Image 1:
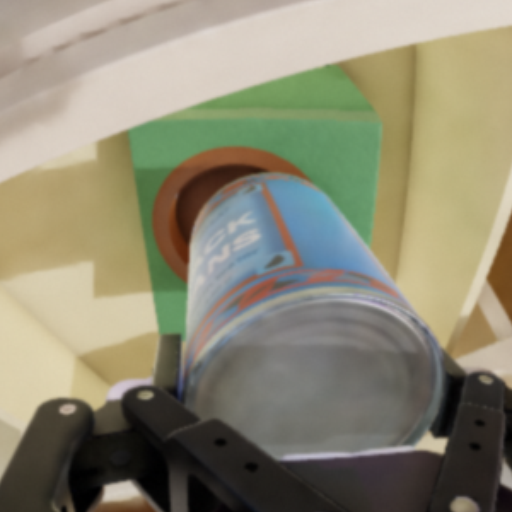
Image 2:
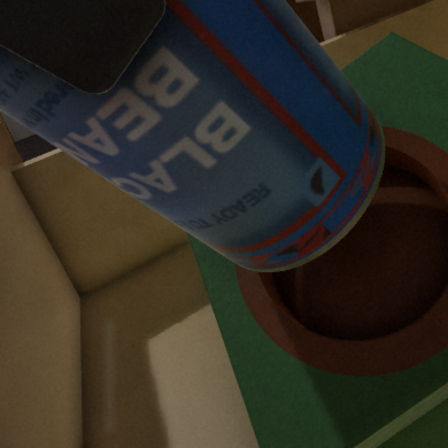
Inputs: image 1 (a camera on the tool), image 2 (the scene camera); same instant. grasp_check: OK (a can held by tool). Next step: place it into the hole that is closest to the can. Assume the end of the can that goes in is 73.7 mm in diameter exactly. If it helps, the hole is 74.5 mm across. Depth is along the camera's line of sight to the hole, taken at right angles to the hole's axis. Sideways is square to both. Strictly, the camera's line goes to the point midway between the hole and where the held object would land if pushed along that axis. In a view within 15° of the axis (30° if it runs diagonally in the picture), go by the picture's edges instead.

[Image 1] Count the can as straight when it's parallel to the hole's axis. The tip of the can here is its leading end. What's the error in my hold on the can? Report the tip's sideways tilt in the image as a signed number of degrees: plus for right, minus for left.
-9°
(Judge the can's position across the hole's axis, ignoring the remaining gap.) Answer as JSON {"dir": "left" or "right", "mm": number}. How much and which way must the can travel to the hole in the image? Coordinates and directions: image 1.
{"dir": "left", "mm": 15.8}
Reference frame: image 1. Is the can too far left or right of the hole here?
right
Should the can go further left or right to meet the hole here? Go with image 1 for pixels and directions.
left
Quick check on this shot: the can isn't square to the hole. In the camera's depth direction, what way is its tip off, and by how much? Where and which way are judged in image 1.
Away from the camera, 9°
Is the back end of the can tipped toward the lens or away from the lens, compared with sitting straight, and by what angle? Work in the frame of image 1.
Toward the lens, 9°
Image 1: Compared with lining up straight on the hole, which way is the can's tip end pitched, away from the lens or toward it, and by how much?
Away from the lens, 9°
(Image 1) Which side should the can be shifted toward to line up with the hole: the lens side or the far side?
the far side
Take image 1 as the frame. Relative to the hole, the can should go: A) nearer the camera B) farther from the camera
B
